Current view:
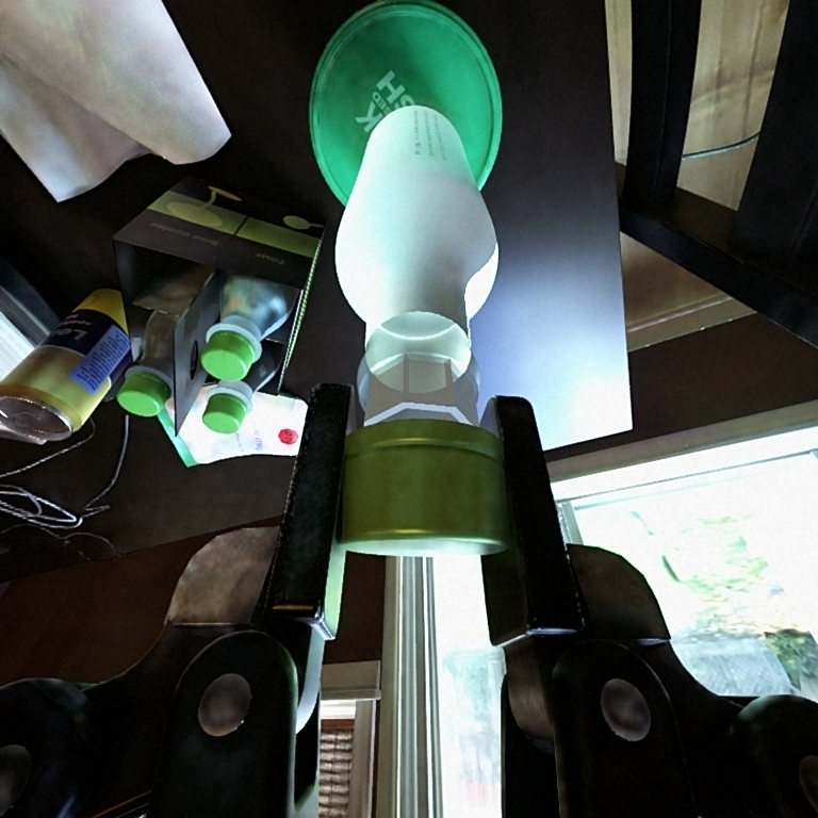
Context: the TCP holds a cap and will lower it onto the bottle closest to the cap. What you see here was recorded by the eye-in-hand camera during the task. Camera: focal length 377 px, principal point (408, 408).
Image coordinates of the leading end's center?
(421, 450)
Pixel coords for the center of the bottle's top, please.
(419, 442)
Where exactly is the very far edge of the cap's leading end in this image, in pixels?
(422, 473)
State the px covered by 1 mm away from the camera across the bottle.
3.2
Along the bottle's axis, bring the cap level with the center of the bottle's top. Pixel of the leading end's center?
(421, 432)
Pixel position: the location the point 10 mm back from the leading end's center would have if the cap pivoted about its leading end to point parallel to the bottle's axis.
(422, 503)
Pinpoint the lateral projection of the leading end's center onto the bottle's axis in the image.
(419, 460)
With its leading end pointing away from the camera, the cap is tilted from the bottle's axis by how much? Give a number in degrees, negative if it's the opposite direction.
-16
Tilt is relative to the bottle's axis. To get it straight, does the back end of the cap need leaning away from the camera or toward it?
Toward the camera
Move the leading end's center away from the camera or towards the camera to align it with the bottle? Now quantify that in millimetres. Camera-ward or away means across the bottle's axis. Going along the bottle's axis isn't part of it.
2.8 mm away
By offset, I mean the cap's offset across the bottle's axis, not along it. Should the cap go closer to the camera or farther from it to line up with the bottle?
Farther
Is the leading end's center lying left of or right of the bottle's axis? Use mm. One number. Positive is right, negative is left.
0.3
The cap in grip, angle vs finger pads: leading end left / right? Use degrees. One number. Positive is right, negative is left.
-1
